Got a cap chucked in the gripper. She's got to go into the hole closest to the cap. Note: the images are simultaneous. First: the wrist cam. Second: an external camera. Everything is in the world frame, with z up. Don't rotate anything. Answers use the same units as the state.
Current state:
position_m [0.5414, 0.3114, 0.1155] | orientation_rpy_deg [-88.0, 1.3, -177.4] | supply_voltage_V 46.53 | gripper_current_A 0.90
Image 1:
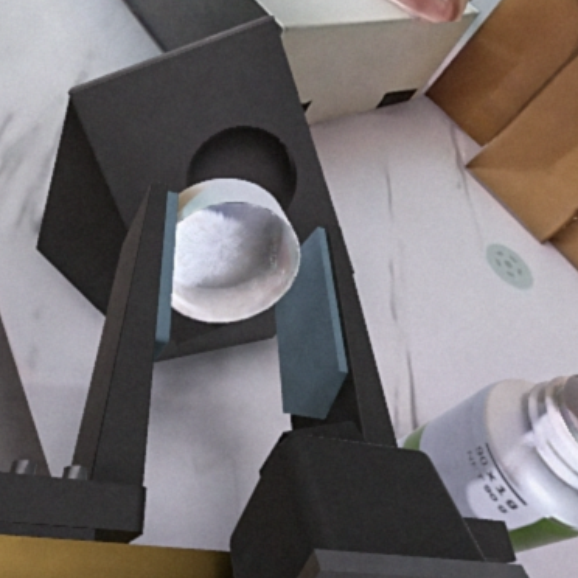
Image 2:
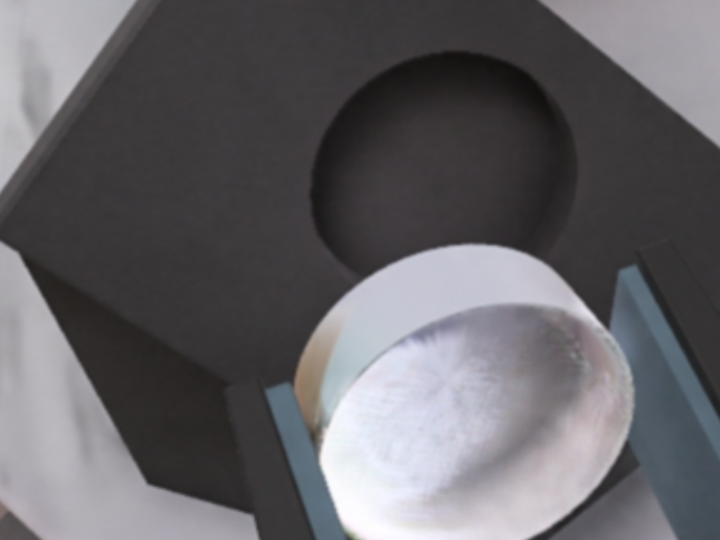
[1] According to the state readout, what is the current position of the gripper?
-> [0.5414, 0.3114, 0.1155]
